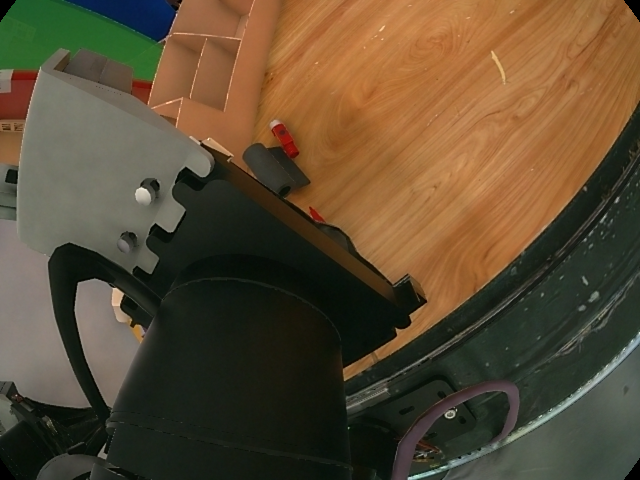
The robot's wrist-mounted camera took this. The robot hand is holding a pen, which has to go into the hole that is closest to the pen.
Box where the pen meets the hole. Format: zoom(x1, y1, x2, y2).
zoom(250, 150, 350, 250)
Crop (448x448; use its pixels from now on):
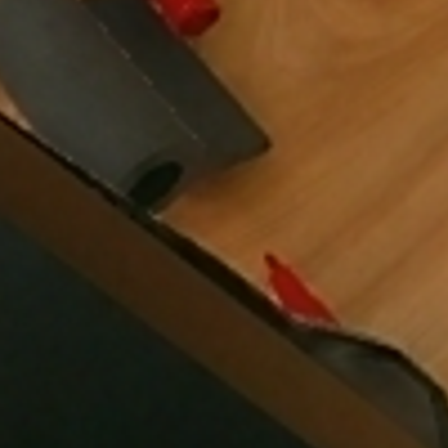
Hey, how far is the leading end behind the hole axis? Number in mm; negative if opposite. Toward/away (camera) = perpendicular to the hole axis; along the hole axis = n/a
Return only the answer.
-1.7
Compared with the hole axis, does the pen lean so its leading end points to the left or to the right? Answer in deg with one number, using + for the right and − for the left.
6
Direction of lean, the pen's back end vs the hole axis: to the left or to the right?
left
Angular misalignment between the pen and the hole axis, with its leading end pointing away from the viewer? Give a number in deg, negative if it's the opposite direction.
15
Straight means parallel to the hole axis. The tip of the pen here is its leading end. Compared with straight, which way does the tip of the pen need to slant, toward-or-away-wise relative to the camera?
Toward the camera
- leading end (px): (266, 253)
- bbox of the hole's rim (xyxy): [125, 161, 182, 210]
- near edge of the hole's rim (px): (144, 174)
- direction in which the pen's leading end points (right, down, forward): [-0.46, -0.76, 0.46]
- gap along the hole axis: 23.7 mm
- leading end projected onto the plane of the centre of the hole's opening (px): (186, 154)
